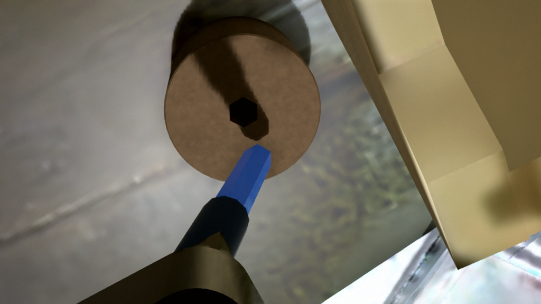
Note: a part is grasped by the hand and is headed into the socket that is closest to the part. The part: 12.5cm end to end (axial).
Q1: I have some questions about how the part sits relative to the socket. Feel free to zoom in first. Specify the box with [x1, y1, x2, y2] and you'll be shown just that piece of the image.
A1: [190, 40, 350, 200]
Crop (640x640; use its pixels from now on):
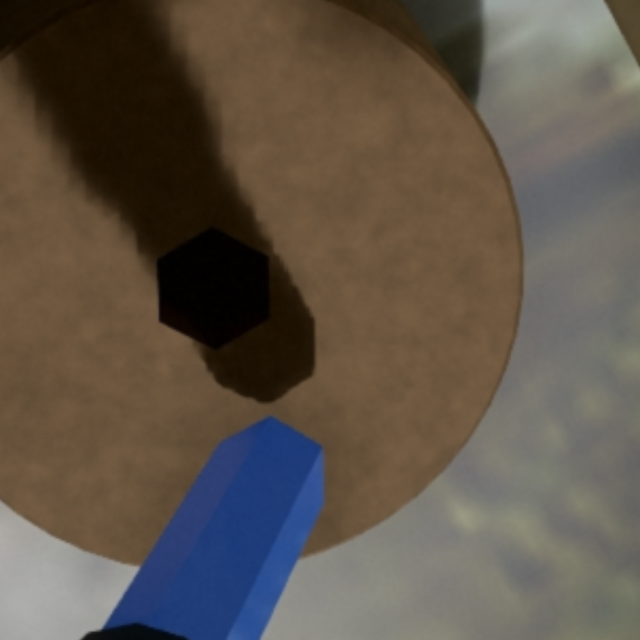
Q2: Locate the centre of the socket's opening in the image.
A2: [213, 289]
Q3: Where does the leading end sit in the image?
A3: [271, 472]
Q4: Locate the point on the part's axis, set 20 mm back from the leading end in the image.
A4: [221, 565]
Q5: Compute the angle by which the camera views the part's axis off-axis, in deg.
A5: 22
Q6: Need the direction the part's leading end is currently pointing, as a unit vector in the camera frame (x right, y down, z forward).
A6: [0.16, -0.32, 0.94]
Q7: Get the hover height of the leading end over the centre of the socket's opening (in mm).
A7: 14.4
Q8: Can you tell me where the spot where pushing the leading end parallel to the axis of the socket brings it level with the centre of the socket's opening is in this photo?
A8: [257, 408]
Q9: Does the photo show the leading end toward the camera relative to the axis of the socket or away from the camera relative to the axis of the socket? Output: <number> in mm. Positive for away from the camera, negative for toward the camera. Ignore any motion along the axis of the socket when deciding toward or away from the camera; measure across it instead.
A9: +11.0
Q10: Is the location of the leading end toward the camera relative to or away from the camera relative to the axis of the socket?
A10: away
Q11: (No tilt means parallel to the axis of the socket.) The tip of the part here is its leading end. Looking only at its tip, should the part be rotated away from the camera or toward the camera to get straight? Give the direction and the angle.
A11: Toward the camera, 5°
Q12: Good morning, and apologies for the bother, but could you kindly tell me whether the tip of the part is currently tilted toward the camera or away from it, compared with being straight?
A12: Away
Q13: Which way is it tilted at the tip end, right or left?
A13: right
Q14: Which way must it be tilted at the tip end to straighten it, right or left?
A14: left
